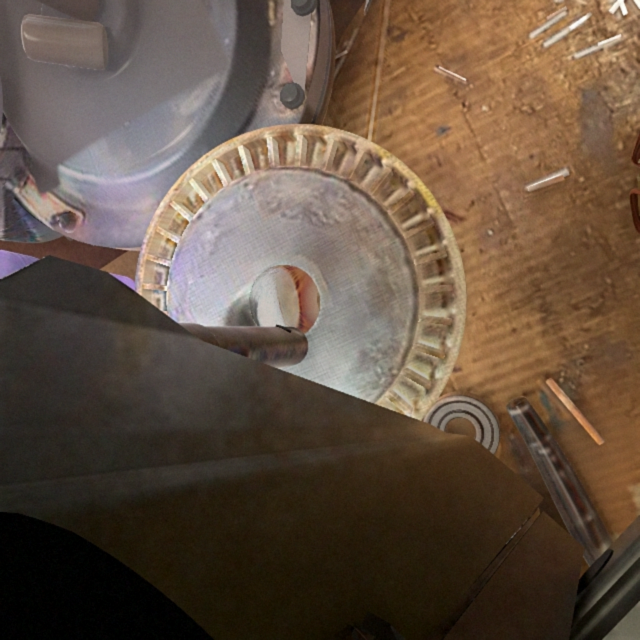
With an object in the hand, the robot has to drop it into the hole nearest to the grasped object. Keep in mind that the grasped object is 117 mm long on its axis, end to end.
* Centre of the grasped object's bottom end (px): (290, 346)
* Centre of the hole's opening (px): (284, 302)
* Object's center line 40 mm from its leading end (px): (243, 350)
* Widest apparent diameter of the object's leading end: 39 px
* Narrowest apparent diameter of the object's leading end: 37 px
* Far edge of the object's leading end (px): (272, 349)
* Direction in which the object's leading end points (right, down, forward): [0.28, 0.01, 0.96]
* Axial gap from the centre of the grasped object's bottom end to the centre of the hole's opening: 2.9 mm
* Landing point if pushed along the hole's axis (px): (292, 345)
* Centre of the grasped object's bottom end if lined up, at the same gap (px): (281, 302)
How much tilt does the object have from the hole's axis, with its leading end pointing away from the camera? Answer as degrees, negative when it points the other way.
1
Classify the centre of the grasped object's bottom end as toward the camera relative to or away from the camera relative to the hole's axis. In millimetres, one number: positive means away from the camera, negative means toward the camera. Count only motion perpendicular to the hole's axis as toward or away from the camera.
-0.3
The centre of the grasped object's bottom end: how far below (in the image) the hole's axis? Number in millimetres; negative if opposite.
15.7
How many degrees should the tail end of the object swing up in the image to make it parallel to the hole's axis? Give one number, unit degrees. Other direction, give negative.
-4
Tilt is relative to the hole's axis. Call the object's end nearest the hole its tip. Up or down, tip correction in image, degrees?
Up 4°
